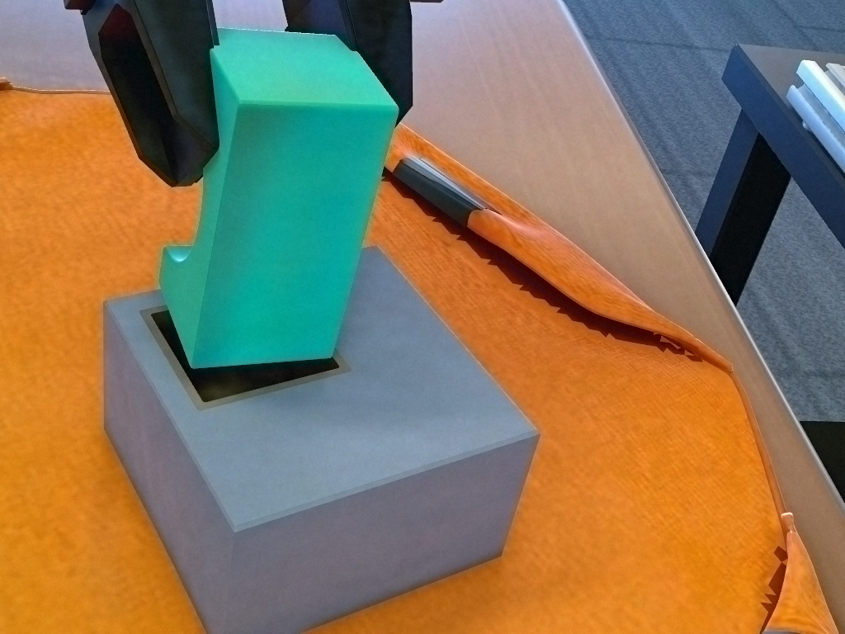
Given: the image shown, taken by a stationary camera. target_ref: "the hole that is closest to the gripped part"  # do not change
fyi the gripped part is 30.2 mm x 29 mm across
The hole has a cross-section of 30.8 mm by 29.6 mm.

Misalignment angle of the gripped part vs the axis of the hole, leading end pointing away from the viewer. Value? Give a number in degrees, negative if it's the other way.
-1

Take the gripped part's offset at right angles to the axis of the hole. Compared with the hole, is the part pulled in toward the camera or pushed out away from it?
Pushed out

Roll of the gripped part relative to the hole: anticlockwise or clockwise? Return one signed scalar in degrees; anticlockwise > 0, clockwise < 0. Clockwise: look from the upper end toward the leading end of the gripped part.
-8

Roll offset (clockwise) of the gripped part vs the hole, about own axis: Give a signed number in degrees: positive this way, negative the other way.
8

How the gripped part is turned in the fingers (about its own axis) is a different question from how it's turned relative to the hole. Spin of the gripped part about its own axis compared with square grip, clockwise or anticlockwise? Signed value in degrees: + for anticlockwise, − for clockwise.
-6

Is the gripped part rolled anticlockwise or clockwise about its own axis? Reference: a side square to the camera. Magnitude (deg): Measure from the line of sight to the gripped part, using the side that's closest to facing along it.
Anticlockwise, 24°

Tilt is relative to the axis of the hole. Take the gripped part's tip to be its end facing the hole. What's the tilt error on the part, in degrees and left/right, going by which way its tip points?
5° left

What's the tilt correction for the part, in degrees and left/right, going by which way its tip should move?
5° right
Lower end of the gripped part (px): x=243, y=320
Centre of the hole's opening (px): x=244, y=340
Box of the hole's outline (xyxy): [150, 286, 340, 402]
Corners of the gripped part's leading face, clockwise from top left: x=157, y=282, x=289, y=276, x=332, y=360, x=191, y=371
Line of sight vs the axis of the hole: 50°
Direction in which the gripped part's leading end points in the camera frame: [-0.25, 0.78, 0.58]
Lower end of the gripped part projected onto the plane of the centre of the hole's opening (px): x=242, y=334
